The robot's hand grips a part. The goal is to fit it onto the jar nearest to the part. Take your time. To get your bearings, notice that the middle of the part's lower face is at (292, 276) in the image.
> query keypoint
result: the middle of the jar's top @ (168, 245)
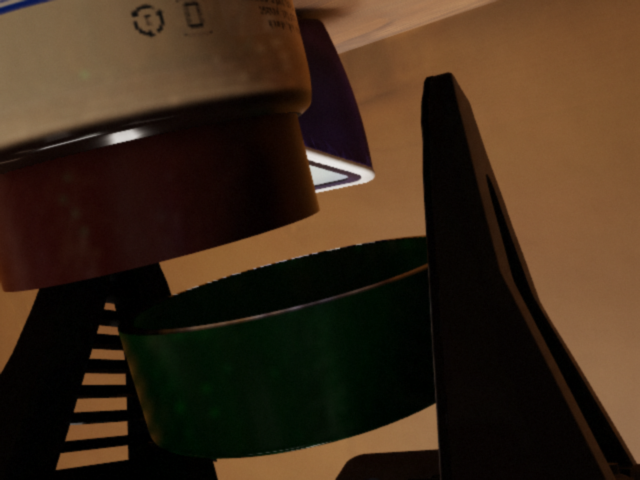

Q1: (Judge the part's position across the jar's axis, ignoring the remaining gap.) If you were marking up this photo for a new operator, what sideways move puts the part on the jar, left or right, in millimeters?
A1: Left, 21 mm
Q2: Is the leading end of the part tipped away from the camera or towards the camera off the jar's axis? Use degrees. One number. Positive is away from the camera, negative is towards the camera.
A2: 1
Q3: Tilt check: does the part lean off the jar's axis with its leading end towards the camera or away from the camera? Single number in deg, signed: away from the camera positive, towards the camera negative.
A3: 1
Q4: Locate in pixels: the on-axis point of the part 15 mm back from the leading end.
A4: (311, 352)
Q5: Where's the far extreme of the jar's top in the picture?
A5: (176, 234)
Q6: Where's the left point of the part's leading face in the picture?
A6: (118, 322)
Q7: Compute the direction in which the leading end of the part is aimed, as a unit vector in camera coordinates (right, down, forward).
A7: [-0.23, -0.97, -0.09]
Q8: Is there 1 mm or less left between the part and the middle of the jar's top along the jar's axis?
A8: No
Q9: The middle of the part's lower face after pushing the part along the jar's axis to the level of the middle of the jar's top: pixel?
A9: (278, 220)
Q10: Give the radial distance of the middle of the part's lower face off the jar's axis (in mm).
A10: 22
